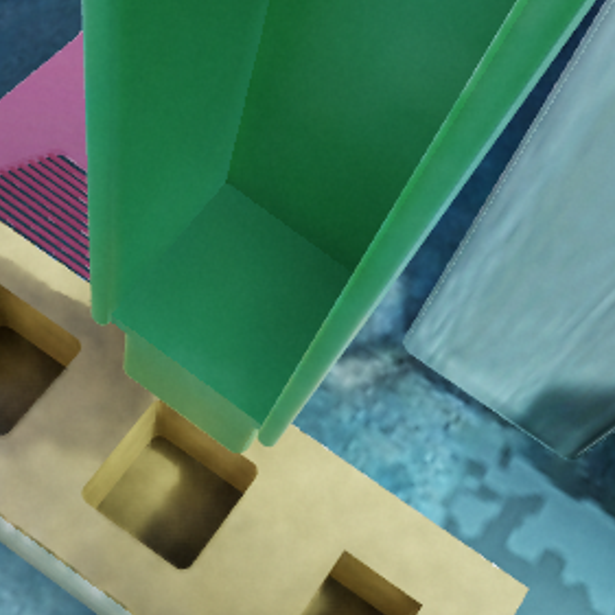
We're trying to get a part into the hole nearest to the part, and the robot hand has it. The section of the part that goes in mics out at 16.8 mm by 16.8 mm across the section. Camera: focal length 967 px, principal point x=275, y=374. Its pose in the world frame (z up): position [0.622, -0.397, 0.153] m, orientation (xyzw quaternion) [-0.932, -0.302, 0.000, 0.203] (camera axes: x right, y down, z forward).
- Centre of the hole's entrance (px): x=171, y=482
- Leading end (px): x=222, y=360
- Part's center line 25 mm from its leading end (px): x=255, y=271
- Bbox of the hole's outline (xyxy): [76, 395, 262, 574]
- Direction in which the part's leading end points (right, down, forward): [-0.17, 0.31, 0.94]
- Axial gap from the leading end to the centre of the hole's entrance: 23.1 mm
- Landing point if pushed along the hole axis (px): x=210, y=427
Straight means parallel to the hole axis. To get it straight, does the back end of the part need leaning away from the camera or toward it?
Away from the camera
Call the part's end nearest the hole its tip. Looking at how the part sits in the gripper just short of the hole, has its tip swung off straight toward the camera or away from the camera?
Its tip has swung 4° away from the camera.
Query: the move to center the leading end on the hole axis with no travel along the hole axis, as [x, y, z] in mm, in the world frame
[0.4, -9.3, 0.0]
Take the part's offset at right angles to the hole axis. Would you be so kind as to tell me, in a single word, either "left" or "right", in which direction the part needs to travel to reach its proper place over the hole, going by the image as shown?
left
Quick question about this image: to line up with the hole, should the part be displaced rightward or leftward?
It should be displaced leftward.
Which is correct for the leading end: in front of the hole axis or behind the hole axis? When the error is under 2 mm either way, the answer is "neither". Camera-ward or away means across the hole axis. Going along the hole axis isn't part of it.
Behind
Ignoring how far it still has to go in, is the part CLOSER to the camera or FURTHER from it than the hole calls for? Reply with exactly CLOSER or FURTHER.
FURTHER
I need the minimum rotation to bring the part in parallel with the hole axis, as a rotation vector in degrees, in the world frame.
[-2, -5, 0]
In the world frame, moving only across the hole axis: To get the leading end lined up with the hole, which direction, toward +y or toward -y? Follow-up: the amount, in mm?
-y, 9.3 mm
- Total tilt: 5°
